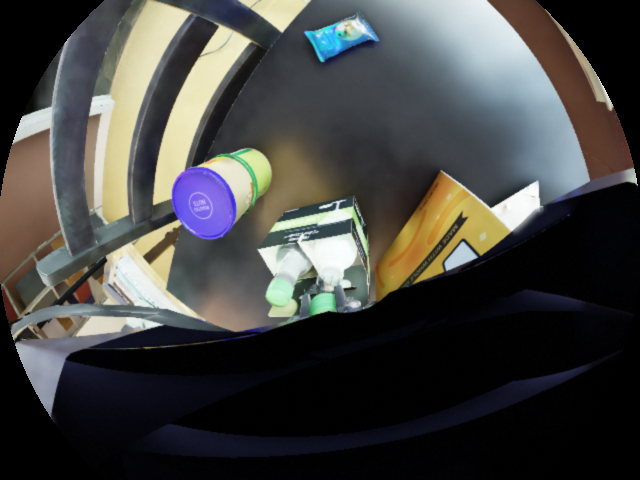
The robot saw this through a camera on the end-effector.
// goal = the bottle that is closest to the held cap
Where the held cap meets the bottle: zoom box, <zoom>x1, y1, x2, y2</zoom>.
<zoom>280, 240, 380, 340</zoom>
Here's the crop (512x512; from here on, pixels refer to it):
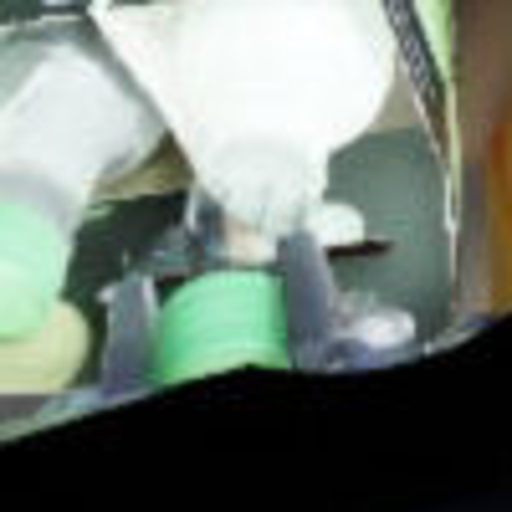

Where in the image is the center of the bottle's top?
[242, 271]

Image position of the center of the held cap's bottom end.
[232, 318]

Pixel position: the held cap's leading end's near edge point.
[243, 265]

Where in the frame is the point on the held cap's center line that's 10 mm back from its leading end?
[236, 362]

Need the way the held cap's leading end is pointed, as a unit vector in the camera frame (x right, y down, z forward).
[-0.05, -0.52, 0.86]

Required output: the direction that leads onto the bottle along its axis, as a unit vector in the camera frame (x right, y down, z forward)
[0.17, -0.51, 0.84]

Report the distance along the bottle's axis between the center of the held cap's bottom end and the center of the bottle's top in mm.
9 mm

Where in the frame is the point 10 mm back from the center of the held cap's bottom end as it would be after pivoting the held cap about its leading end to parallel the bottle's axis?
[223, 361]

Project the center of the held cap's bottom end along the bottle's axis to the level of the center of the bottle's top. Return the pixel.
[240, 281]

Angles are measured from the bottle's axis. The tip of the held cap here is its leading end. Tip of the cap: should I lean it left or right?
Right.

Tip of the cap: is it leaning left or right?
Left.

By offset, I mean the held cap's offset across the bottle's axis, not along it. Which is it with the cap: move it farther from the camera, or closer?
Move it closer to the camera, 3 mm.

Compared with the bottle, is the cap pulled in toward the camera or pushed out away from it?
Pushed out
